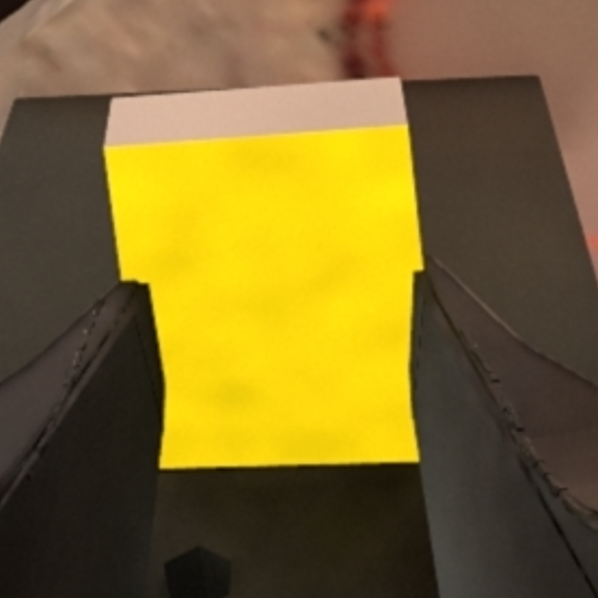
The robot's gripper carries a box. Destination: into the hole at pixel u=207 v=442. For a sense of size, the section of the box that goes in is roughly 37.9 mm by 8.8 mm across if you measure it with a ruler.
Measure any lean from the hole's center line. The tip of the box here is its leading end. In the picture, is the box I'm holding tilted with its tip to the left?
Yes
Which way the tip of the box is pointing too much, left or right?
It points too much to the left.
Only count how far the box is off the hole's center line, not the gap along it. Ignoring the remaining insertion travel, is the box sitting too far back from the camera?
No.
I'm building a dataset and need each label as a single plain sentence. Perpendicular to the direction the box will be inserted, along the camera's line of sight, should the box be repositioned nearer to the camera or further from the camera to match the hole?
It should be repositioned further from the camera.
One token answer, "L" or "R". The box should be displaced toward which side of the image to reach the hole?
L
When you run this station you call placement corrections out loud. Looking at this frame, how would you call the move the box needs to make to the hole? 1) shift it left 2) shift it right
1
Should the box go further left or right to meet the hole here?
left
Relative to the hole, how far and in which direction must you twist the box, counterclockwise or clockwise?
Twist it 2° clockwise.
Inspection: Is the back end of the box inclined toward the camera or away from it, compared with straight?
The back end is inclined 2° toward the camera.
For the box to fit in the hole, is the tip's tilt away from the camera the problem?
Yes
